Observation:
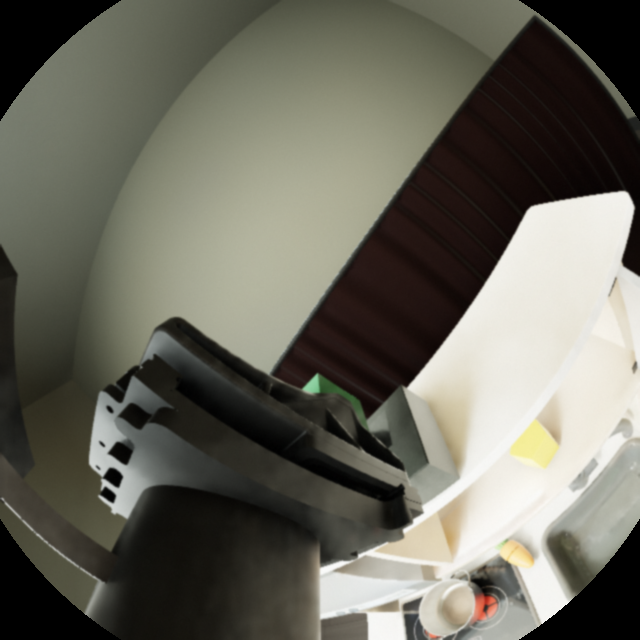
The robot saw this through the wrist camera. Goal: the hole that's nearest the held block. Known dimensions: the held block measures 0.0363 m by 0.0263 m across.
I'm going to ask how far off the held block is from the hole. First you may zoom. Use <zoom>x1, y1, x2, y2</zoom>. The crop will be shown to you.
<zoom>310, 390, 440, 520</zoom>
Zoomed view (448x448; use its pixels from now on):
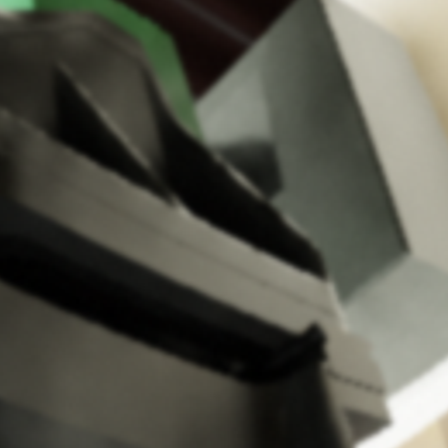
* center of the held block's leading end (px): (142, 134)
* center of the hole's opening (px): (223, 167)
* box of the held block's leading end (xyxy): [87, 36, 210, 239]
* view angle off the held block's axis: 56°
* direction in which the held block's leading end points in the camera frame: [0.77, 0.59, 0.26]
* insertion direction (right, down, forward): [0.82, 0.56, 0.09]
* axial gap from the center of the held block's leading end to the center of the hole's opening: 24.6 mm
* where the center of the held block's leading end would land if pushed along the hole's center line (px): (237, 185)
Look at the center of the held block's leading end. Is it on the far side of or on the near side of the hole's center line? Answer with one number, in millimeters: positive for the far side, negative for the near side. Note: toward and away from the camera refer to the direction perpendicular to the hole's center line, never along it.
-9.0
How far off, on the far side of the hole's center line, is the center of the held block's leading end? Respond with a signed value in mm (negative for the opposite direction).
-9.0
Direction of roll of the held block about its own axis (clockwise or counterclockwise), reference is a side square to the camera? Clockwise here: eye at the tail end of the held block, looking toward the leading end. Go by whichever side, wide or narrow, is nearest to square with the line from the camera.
clockwise
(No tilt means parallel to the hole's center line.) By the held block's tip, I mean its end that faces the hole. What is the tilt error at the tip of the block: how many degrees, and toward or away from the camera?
10° away from the camera
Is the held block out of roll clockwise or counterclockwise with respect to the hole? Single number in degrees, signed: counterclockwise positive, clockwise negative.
3
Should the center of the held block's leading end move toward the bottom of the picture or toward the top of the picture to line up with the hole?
up
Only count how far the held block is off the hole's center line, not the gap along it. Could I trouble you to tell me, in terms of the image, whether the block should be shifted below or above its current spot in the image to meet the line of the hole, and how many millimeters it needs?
Above, 1.9 mm
